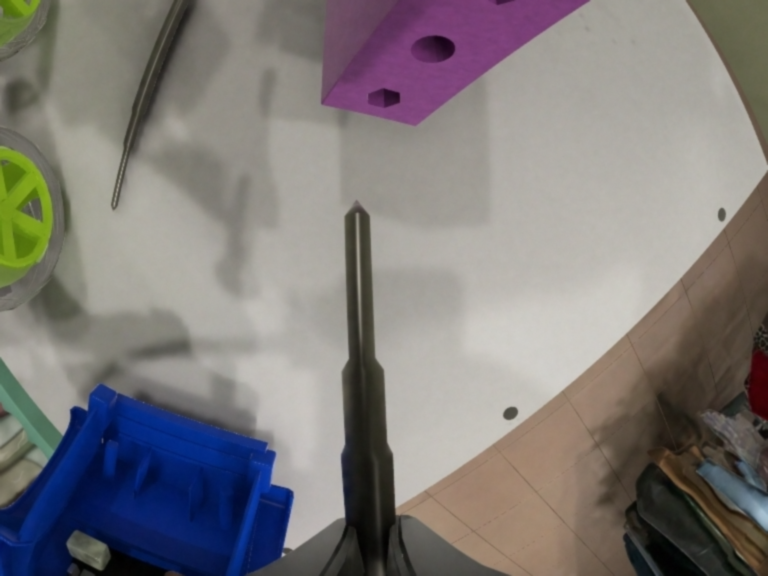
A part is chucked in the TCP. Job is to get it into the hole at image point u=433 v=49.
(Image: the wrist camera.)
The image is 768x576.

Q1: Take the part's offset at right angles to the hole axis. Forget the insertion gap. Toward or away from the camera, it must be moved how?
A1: Toward the camera
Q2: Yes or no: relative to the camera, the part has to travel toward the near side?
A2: Yes
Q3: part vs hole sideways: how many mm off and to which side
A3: 15 mm, left
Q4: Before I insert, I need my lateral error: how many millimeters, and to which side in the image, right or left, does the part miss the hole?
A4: 15 mm, left
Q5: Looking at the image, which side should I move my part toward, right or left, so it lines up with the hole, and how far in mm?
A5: Right, 15 mm
